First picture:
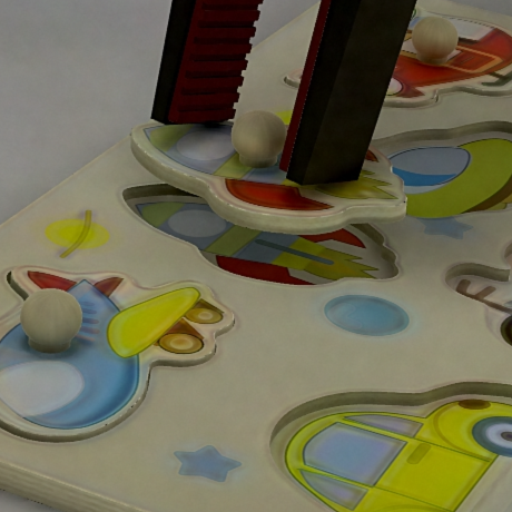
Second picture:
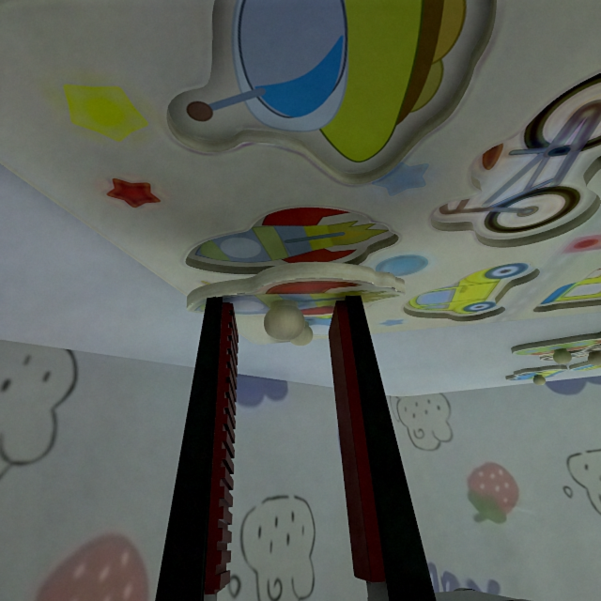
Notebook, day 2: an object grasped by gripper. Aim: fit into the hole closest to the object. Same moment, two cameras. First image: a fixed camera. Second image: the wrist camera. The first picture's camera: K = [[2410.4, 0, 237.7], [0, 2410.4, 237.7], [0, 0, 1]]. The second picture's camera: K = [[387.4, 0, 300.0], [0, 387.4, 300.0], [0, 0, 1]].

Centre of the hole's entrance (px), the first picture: (262, 230)
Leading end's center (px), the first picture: (270, 179)
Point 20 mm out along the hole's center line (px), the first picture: (271, 154)
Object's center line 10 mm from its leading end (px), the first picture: (271, 141)
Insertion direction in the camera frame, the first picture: [-0.10, 0.89, 0.44]
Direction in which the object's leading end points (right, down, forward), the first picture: [-0.03, 0.87, 0.50]
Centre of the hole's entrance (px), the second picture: (289, 250)
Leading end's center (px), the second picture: (293, 288)
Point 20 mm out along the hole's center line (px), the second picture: (291, 306)
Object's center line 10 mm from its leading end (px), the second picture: (294, 319)
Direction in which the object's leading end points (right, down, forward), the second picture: [-0.03, -0.97, 0.26]
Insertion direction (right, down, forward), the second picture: [-0.05, -0.94, 0.34]
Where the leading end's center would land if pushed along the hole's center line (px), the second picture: (291, 250)
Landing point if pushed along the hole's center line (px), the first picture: (264, 231)
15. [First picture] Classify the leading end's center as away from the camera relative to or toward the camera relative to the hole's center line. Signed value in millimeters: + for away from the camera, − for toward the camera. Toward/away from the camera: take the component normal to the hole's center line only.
0
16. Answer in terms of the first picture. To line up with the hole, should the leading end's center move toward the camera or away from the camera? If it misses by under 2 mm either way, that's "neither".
neither
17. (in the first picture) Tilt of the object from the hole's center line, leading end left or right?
Right
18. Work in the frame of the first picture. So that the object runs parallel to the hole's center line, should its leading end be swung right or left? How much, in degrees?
3.4° left
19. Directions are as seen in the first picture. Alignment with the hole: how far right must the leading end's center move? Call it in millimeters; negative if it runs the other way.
0
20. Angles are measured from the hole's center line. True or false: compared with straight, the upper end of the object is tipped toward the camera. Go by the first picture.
True
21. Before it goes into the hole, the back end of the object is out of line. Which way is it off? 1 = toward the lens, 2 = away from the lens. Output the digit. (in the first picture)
1
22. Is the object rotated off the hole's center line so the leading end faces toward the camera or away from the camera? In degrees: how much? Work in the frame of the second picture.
5.1° toward
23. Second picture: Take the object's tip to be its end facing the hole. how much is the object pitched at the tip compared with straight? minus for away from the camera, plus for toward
+5.1°
